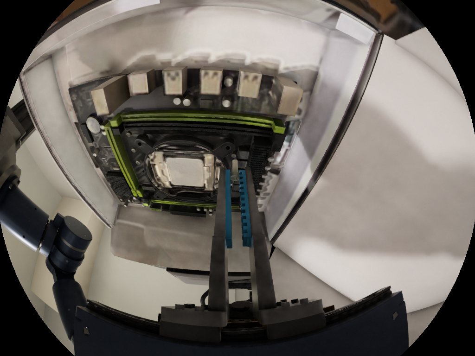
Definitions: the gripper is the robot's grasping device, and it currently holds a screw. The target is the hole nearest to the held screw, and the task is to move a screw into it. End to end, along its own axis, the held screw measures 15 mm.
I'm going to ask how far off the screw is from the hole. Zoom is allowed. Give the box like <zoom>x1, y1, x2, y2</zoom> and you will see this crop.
<zoom>170, 100, 270, 200</zoom>
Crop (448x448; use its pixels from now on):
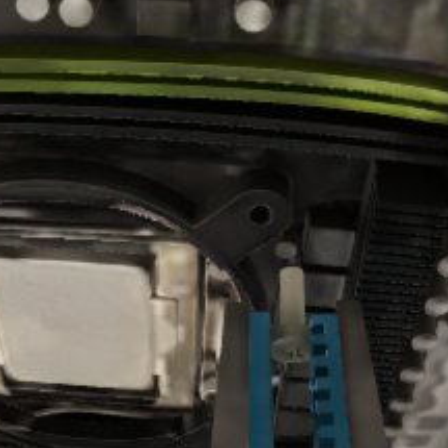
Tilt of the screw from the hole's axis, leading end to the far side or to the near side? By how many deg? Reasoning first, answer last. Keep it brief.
If it were straight, the screw would be seen about 42° from end-on
It's seen about 56° from end-on
Its tail end leans 56 - 42 = 14° to the far side, so its leading end points to the near side
So: near side, 14°
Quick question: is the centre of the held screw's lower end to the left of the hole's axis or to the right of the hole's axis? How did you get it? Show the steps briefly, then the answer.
Leading end at (291, 271), hole at (260, 215)
Gap along the axis ≈ 17.8 mm
Pushed straight in, it lands at (290, 206)
Its miss has a component of 29.7 px right
Scale that way ≈ 5.47 px/mm
Offset = 29.7 / 5.47 = 5.4 mm
So: right
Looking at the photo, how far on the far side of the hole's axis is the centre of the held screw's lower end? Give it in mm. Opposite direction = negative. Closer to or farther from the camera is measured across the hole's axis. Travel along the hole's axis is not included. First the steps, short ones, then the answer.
Leading end at (291, 271), hole at (260, 215)
Gap along the axis ≈ 17.8 mm
Pushed straight in, it lands at (290, 206)
Its miss has a component of 9.7 px to the near side
Scale that way ≈ 4.36 px/mm
Offset = 9.7 / 4.36 = 2.2 mm
So: -2.2
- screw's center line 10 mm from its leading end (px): (292, 324)
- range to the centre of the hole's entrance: 13.7 cm
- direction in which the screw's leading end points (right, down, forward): [-0.03, -0.88, 0.47]
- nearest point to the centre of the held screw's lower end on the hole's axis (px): (258, 281)
